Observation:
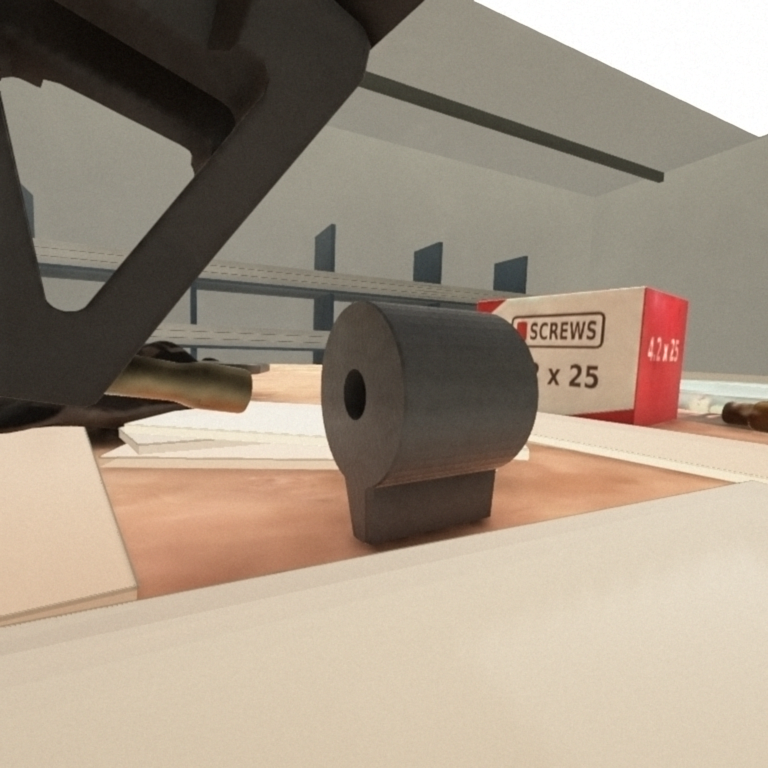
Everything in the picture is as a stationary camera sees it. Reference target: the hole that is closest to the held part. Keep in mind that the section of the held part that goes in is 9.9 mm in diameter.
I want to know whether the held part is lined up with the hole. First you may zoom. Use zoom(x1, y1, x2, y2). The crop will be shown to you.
zoom(10, 160, 370, 520)
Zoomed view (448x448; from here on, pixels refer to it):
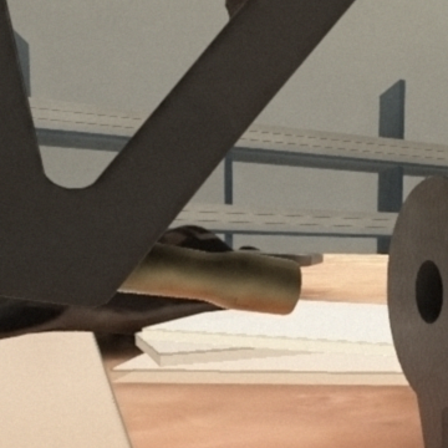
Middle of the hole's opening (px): x=428, y=292
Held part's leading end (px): x=292, y=288
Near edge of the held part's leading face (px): x=303, y=289
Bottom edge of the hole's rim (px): x=429, y=324
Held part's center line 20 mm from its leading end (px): x=166, y=270
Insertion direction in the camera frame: [0.86, -0.01, 0.50]
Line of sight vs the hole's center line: 64°
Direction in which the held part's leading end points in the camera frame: [0.77, 0.15, 0.62]
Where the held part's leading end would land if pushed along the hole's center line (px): x=415, y=285
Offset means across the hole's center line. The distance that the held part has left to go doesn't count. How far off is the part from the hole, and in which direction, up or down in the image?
1 mm up
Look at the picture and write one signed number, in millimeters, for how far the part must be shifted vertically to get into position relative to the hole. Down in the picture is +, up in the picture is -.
+1 mm
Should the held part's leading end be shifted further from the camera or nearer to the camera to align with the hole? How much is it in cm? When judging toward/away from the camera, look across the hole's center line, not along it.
Nearer, 0.6 cm
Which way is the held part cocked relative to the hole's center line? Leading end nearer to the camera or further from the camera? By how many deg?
Further, 9°
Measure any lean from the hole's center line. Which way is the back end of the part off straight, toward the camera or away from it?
Toward the camera, by 9°.
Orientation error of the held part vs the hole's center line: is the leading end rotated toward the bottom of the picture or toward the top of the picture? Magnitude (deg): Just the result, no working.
Down, 9°
